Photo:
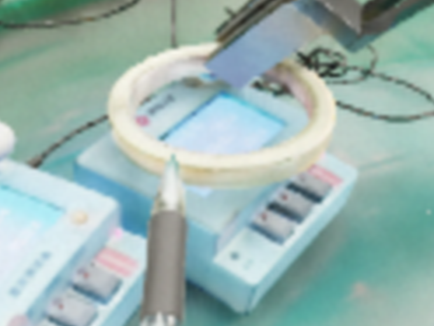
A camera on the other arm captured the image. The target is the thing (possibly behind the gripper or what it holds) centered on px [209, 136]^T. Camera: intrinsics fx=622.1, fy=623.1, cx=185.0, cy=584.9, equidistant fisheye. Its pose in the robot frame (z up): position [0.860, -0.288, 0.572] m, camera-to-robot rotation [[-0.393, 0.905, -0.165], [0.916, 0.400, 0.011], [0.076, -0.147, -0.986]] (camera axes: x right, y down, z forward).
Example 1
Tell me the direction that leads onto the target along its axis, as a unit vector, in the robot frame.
[0.00, 0.00, -1.00]
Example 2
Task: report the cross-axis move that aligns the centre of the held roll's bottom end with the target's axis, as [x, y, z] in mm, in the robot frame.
[-1.6, -4.6, 0.0]
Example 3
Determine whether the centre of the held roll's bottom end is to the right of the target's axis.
yes
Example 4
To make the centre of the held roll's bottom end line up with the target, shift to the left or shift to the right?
left
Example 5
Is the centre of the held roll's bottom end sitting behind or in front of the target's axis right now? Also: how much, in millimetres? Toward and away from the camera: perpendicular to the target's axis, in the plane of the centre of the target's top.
Can't tell exactly from this view: probably between 9 mm in front and 2 mm behind. I'd look again from closer, or from another side.
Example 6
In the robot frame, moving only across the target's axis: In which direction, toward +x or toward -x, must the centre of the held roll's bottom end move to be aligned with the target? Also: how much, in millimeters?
Unclear from this view: probably between 4 mm -x and 7 mm +x. I'd look again from closer, or from another side.
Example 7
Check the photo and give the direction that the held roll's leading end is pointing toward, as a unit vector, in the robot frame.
[-0.05, 0.11, -0.99]
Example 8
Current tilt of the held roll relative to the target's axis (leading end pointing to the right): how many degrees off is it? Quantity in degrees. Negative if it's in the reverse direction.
7
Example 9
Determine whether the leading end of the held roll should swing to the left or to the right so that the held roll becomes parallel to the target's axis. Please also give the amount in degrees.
7° left
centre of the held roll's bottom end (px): [221, 118]
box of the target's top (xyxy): [71, 64, 332, 235]
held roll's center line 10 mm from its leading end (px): [221, 101]
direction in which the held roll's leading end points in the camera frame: [0.04, 0.15, 0.99]
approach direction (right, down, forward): [-0.08, 0.15, 0.99]
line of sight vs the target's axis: 50°
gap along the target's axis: 14 mm
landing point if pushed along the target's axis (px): [217, 141]
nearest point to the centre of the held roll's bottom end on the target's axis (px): [212, 113]
